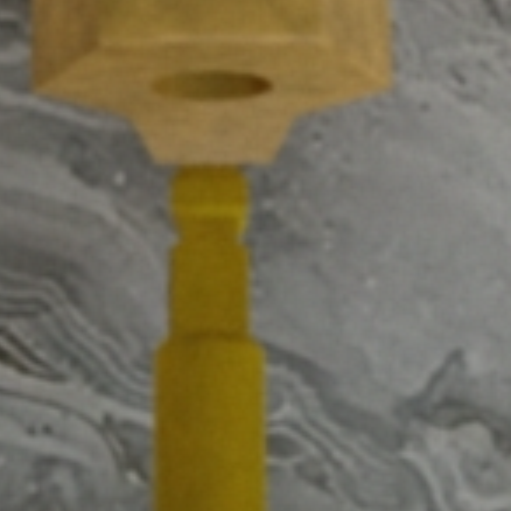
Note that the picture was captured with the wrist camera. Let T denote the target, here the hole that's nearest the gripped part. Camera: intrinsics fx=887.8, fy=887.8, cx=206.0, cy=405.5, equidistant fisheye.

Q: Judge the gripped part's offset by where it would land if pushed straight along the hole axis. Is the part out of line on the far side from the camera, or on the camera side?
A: On the camera side, 3 mm.

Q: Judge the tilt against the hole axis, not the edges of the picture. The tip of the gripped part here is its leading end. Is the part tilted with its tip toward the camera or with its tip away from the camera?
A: It's tilted 16° with its tip away from the camera.

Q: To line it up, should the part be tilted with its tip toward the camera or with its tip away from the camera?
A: Tilt it 16° with its tip toward the camera.

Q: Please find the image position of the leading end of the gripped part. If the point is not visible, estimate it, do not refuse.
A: (209,174)

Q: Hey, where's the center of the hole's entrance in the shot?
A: (211,86)

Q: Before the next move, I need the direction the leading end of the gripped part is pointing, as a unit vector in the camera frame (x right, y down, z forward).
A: [0.00, -0.99, 0.16]

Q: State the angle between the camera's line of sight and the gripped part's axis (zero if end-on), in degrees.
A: 66

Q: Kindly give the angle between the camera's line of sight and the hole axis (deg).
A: 76

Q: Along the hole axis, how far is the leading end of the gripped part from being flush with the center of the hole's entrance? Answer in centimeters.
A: 1.1 cm

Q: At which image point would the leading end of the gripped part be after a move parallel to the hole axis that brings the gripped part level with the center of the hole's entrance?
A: (208,80)
